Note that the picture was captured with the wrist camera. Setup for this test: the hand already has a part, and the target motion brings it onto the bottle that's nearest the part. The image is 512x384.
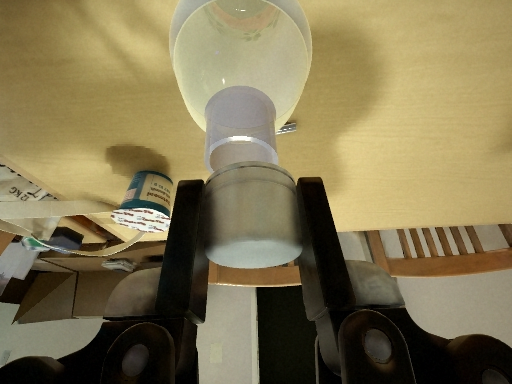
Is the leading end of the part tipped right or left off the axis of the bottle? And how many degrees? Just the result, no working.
1° left

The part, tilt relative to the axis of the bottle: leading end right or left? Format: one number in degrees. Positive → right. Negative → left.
-1

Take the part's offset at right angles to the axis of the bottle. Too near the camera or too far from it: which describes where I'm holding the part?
Too far from it.
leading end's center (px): (250, 188)
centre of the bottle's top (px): (241, 163)
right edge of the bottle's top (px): (279, 163)
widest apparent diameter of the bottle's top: 75 px
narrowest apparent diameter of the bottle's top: 48 px
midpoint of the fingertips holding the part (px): (250, 194)
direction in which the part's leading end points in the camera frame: [-0.04, -0.84, 0.53]
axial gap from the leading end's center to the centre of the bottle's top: 5.4 mm
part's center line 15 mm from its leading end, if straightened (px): (250, 228)
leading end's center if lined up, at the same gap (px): (241, 176)
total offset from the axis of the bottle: 7.7 mm
